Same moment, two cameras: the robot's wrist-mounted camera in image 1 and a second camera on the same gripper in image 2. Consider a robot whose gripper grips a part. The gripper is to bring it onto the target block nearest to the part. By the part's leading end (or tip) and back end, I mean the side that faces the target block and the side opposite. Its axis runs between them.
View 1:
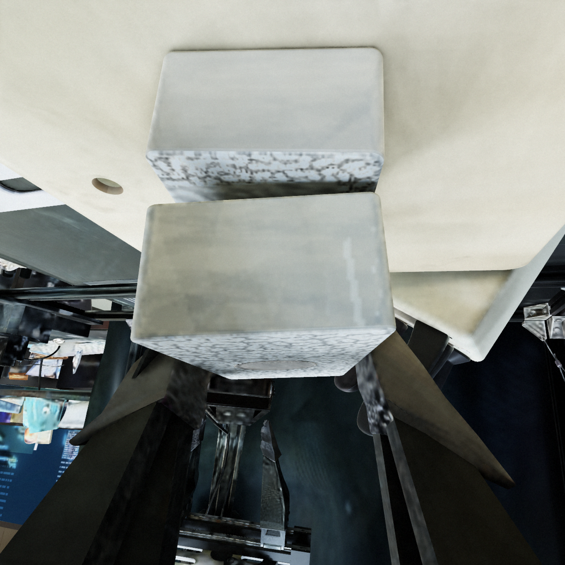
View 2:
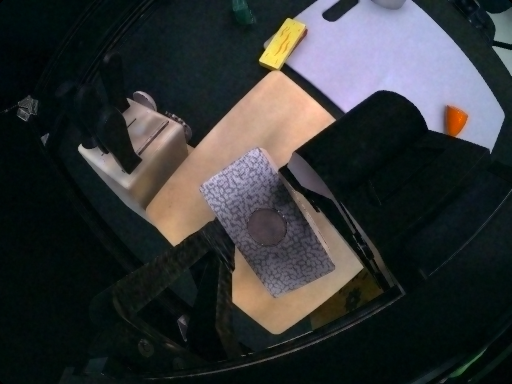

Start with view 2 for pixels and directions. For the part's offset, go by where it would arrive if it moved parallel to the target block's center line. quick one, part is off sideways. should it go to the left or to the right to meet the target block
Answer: to the right

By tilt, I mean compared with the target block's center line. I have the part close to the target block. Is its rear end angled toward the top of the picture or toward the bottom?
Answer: Bottom

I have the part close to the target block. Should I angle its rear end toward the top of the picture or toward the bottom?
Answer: Top

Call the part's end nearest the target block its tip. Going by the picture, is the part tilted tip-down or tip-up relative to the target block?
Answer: tip-up

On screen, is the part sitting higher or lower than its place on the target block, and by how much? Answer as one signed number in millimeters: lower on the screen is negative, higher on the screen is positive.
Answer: +2.6 mm

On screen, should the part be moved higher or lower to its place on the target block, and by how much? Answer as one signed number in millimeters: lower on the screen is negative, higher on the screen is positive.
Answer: -2.6 mm

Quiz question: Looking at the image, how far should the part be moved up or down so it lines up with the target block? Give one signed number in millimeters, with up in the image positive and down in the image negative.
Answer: -2.6 mm

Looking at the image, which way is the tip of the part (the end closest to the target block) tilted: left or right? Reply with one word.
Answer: right

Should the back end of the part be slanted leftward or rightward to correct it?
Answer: It should be slanted rightward.
